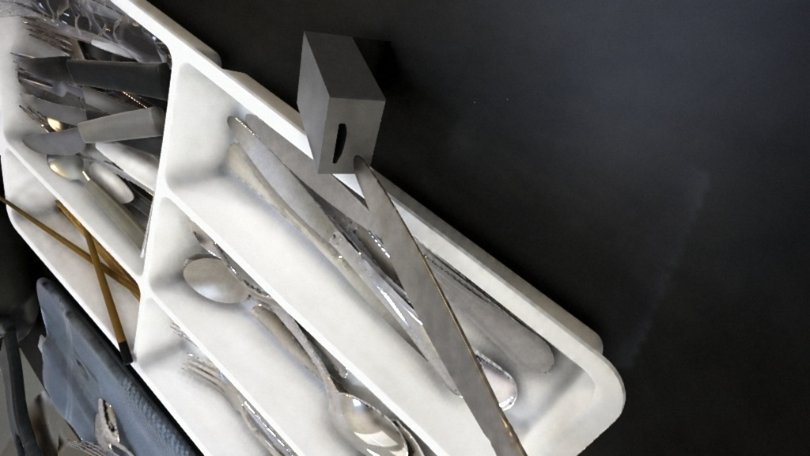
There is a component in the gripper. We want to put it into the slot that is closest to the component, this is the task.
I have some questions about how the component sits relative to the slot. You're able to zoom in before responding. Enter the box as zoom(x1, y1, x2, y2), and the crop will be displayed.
zoom(260, 80, 480, 300)
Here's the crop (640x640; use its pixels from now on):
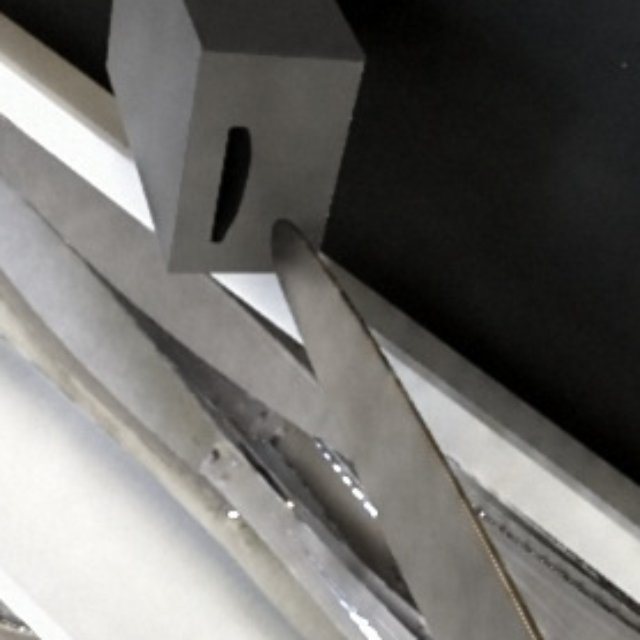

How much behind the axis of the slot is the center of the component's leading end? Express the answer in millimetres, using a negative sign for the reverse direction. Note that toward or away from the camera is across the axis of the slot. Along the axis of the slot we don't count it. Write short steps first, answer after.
Leading end at (274, 230), slot at (232, 186)
Gap along the axis ≈ 2.4 mm
Pushed straight in, it lands at (270, 219)
Its miss has a component of 43.8 px away from the viewer
Scale that way ≈ 5.99 px/mm
Offset = 43.8 / 5.99 = 7.3 mm
Final answer: 7.3

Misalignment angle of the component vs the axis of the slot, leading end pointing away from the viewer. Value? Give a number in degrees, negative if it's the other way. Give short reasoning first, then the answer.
If it were straight, the component would be seen about 39° from end-on
It's seen about 38° from end-on
Its tail end leans 39 - 38 = 1° toward the viewer, so its leading end points away from the viewer
Final answer: 1

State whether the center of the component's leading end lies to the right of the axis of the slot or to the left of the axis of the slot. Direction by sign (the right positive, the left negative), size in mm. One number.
3.1

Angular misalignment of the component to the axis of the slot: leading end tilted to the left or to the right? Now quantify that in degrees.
5° left

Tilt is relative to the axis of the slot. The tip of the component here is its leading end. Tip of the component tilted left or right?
Left

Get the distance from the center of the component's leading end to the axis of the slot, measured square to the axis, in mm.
7.9
